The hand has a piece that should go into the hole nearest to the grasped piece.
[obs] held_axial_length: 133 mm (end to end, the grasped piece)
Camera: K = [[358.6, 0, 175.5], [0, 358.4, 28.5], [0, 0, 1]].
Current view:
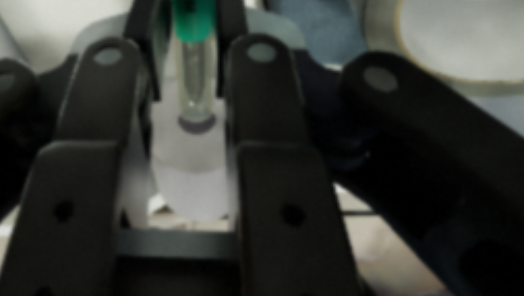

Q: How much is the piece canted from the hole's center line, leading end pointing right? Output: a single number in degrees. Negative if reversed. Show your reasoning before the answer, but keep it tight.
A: Leading end at (196, 117)
50 mm back along its center line: (192, 18)
If it were straight, that would be at (188, 26)
The difference has a component of 5.5 px right
At about 3.19 px/mm, that's 5.5 / 3.19 = 1.7 mm
Its rear end leans asin(1.7 / 50) = 2° that way, so its leading end points left
=> -2
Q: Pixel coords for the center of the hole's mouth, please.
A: (197, 119)
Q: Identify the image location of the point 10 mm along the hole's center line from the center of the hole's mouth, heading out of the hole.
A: (195, 105)
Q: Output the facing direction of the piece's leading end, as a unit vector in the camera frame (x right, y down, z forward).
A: [0.06, 0.79, 0.62]
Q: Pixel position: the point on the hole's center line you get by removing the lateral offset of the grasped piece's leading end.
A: (196, 113)
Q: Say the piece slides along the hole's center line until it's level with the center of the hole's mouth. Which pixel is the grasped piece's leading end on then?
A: (196, 123)
